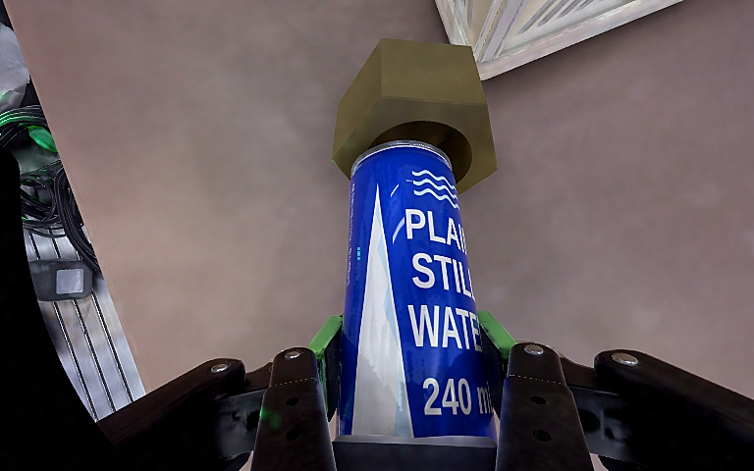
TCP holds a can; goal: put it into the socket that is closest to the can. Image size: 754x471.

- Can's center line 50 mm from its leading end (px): (405, 264)
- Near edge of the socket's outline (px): (415, 121)
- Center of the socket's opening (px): (416, 165)

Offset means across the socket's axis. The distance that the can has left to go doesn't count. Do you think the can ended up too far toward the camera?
No
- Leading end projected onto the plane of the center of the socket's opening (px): (400, 172)
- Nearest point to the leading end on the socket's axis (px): (416, 169)

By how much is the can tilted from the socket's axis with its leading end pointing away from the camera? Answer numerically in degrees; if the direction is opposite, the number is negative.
0
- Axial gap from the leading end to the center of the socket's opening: 2.2 mm
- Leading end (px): (400, 175)

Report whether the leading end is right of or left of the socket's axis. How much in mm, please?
Left, 8.4 mm

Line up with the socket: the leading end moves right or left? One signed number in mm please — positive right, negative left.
8.4
